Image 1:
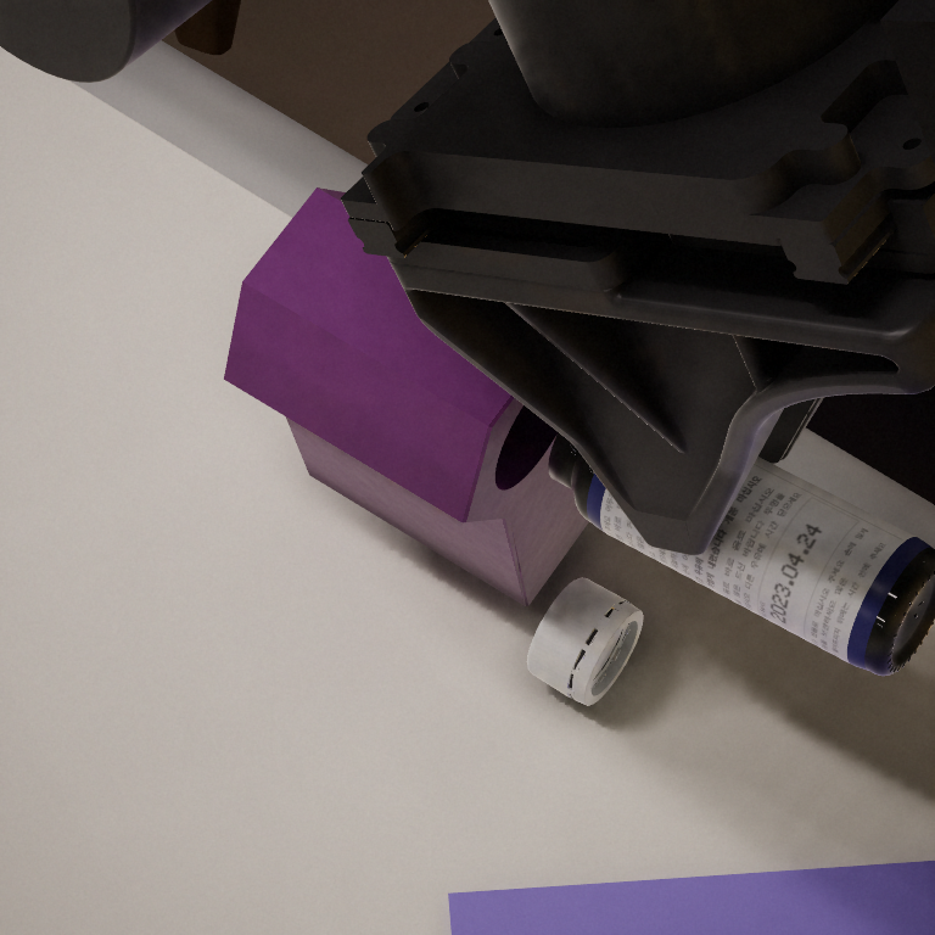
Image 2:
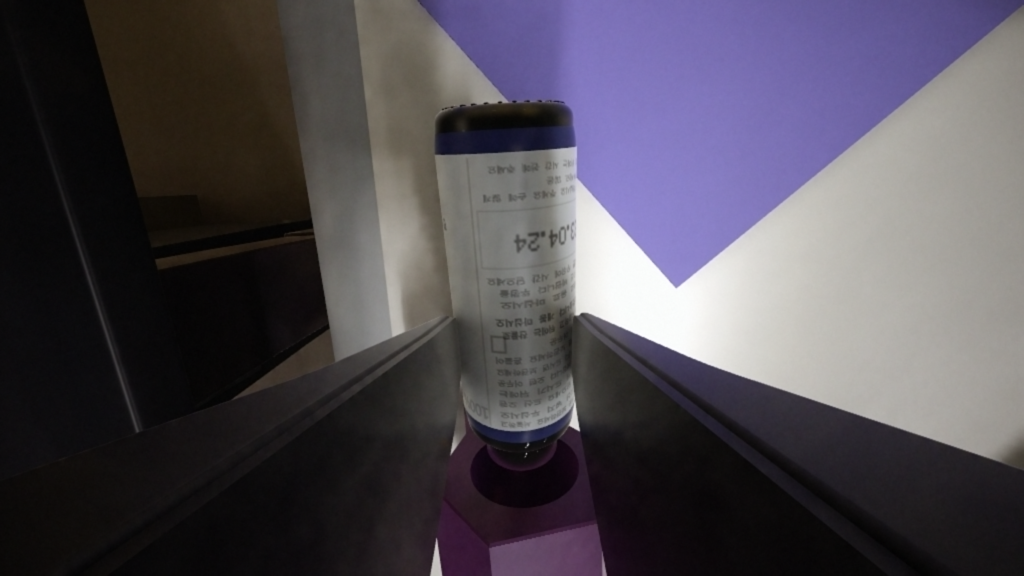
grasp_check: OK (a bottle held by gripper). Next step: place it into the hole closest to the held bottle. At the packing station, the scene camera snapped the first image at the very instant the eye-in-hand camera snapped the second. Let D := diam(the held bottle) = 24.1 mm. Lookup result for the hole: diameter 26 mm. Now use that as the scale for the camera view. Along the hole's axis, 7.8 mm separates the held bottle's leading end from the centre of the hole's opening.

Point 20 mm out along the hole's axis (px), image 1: (630, 481)
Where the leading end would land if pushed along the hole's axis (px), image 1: (537, 418)
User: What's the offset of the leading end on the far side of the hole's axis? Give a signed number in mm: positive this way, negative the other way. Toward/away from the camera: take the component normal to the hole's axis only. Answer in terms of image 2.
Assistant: -2
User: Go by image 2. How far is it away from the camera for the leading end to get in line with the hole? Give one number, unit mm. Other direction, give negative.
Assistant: +2
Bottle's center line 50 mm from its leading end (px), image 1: (815, 564)
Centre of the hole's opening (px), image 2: (524, 464)
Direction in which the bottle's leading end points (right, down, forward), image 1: [-0.81, -0.43, 0.40]
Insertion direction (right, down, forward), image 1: [-0.82, -0.49, 0.31]
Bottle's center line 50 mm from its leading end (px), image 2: (509, 228)
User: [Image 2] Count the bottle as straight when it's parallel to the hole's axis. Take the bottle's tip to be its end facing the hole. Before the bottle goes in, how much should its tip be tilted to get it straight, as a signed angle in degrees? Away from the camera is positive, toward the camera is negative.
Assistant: -6.1°
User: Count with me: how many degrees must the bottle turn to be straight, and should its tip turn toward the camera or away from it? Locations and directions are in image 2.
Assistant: 6.1 degrees, toward the camera.
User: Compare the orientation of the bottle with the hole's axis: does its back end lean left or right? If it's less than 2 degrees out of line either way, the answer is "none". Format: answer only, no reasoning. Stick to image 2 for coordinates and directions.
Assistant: none
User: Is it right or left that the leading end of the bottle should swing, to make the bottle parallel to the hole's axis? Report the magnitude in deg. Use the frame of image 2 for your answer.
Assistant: Right, 0.6 degrees
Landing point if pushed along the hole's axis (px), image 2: (523, 471)
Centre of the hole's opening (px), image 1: (536, 426)
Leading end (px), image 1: (574, 439)
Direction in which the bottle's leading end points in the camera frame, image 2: [0.05, 0.93, 0.36]
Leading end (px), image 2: (521, 443)
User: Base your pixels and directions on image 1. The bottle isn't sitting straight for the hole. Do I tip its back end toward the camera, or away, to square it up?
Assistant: Away
